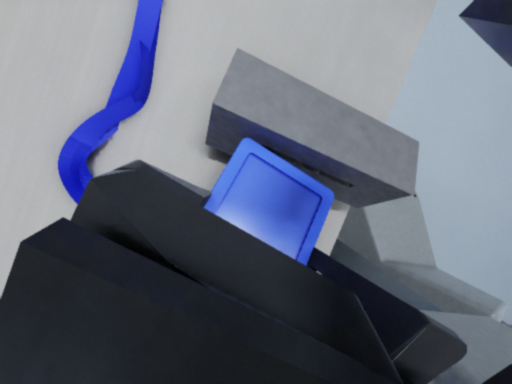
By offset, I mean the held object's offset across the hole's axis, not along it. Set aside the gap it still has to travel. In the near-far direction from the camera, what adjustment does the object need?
Move it farther from the camera.
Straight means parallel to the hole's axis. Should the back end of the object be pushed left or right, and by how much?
Right, 9.2°
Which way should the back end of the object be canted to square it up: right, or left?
It should be canted right.
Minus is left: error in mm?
-10.9 mm
